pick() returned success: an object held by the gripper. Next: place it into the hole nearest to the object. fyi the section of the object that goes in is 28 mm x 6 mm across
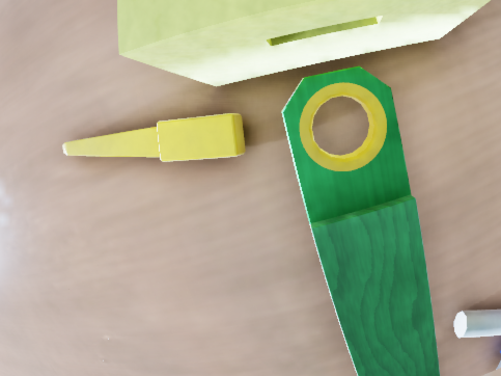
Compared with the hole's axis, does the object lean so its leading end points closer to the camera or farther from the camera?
closer

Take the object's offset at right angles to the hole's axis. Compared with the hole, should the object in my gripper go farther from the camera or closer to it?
It should go closer to the camera.

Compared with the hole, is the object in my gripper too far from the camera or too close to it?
It's too far from the camera.

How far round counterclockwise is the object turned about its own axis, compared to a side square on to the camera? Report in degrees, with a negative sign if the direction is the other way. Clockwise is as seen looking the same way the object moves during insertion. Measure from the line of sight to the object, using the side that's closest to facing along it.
-10

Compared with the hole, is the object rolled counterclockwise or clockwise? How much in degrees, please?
clockwise, 8°

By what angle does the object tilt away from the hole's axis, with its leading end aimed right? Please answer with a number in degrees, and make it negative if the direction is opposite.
0

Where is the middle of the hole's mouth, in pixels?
(324, 30)

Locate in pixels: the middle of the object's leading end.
(330, 72)

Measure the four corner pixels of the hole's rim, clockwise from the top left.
(265, 39), (383, 15), (378, 23), (270, 46)

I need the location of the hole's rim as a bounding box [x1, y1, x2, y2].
[265, 15, 383, 46]

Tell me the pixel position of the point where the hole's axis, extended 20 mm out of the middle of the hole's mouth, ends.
(342, 109)

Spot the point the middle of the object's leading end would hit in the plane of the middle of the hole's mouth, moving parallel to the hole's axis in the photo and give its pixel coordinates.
(321, 34)
